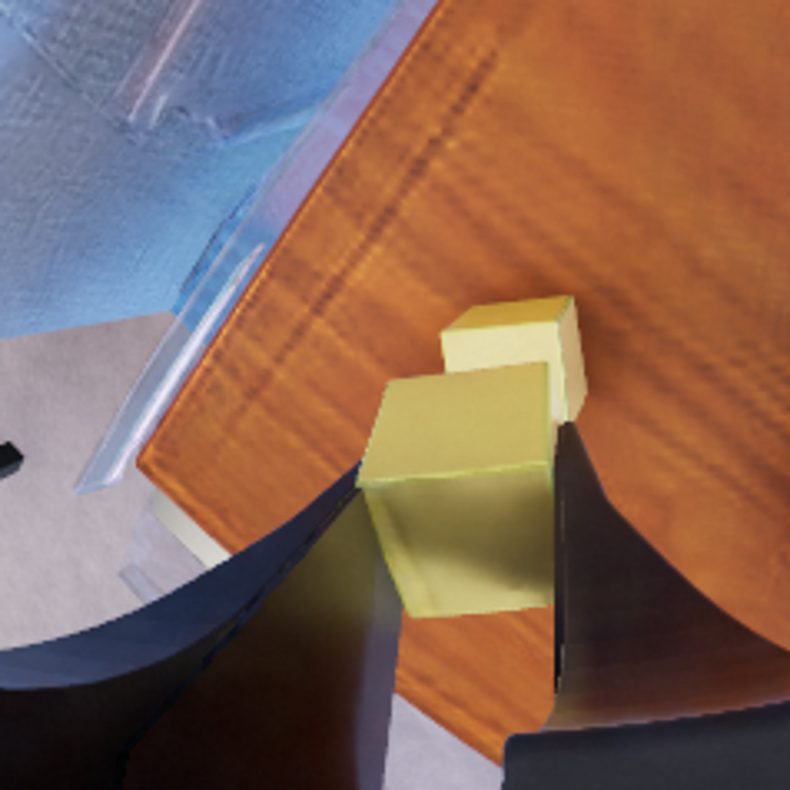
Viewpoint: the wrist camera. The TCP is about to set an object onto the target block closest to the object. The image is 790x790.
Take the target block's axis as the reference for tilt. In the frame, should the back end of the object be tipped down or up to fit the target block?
up

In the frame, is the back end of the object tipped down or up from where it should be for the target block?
down

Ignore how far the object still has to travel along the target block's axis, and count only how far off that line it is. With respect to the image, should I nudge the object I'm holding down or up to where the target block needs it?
down

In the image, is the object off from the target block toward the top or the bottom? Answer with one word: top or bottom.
top

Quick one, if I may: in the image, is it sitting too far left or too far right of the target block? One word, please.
right

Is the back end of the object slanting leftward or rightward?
It slants rightward.

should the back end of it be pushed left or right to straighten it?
left
